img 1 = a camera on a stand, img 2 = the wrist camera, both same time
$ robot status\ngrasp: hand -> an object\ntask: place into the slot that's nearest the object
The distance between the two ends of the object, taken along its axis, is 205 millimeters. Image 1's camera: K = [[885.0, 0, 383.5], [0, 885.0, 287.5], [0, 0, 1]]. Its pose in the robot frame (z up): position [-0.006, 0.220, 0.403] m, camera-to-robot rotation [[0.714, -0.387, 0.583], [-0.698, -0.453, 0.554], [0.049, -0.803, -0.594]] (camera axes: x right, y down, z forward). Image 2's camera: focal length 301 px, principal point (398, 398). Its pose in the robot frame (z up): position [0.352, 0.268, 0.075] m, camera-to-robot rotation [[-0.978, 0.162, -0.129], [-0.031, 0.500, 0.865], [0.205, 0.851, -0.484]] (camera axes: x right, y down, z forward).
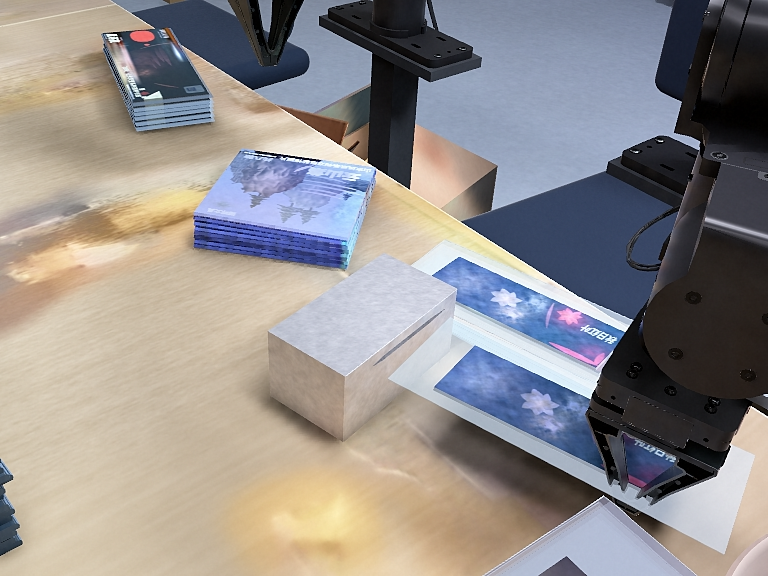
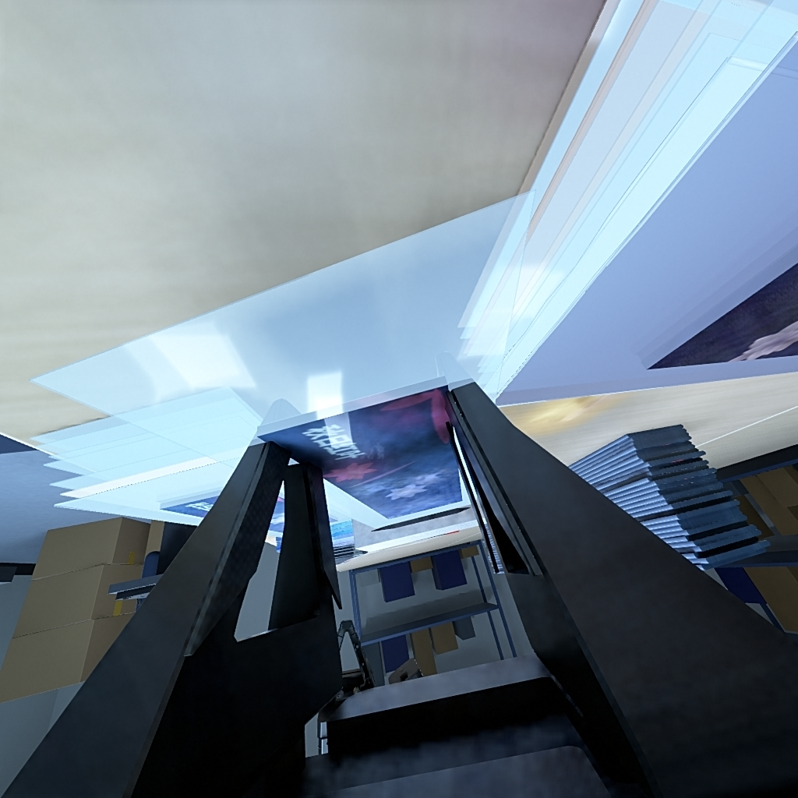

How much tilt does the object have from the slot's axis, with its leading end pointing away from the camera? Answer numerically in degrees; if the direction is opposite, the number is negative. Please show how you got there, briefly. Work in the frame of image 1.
If it were straight, the object would be seen about 65° from end-on
It's seen about 71° from end-on
Its rear end leans 71 - 65 = 6° further from the camera, so its leading end points nearer to the camera
Answer: -6
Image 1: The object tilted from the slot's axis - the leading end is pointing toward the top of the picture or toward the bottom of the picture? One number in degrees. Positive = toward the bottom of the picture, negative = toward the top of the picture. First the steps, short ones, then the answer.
Leading end at (419, 346)
50 mm back along its center line: (489, 380)
If it were straight, that would be at (486, 382)
The difference has a component of 3.1 px toward the top of the picture
At about 1.66 px/mm, that's 3.1 / 1.66 = 1.9 mm
Its rear end leans asin(1.9 / 50) = 2° that way, so its leading end points toward the bottom of the picture
Answer: 2
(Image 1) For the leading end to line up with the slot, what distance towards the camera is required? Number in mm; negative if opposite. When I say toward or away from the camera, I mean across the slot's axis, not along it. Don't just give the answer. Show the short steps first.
Leading end at (419, 346), slot at (410, 336)
Gap along the axis ≈ 9.8 mm
Pushed straight in, it lands at (407, 339)
Its miss has a component of 1.4 px nearer to the camera
Scale that way ≈ 0.68 px/mm
Offset = 1.4 / 0.68 = 2.1 mm
Answer: -2.1
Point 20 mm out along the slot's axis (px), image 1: (436, 349)
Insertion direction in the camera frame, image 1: [-0.78, -0.40, 0.48]
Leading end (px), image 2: (425, 515)
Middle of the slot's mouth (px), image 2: (420, 519)
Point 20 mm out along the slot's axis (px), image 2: (420, 515)
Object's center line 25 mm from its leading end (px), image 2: (420, 509)
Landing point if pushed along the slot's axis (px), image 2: (425, 517)
